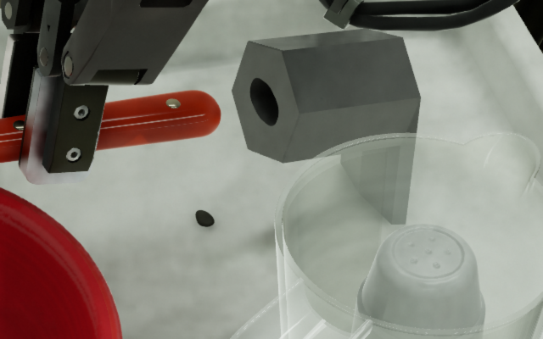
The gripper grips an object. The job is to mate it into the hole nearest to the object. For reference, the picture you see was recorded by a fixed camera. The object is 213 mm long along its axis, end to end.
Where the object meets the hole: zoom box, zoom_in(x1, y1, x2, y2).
zoom_in(100, 0, 390, 290)
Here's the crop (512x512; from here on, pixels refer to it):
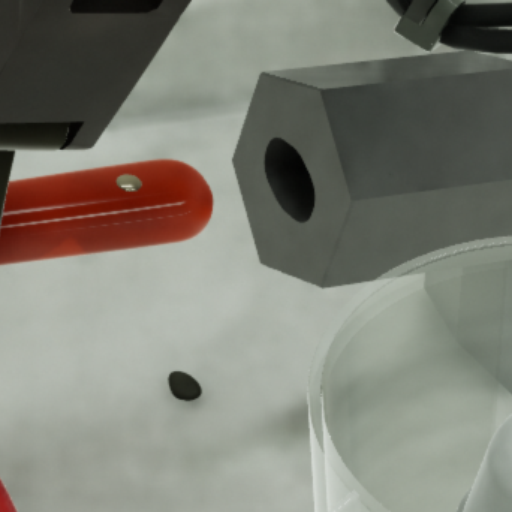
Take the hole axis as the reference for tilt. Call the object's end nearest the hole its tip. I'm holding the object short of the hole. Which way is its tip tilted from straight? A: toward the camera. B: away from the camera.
A
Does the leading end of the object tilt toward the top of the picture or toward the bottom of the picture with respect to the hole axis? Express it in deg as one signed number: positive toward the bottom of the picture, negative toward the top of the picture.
-0.8
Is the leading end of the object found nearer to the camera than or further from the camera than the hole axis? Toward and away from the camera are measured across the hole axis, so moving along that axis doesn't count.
Nearer
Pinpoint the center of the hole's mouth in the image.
(289,179)
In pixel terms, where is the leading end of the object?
(209,194)
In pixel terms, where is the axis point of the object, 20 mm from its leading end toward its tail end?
(106,209)
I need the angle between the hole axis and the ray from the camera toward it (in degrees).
59.0
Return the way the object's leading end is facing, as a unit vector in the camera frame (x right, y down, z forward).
[0.90, -0.15, 0.40]
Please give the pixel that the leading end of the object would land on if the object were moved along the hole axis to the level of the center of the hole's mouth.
(300,182)
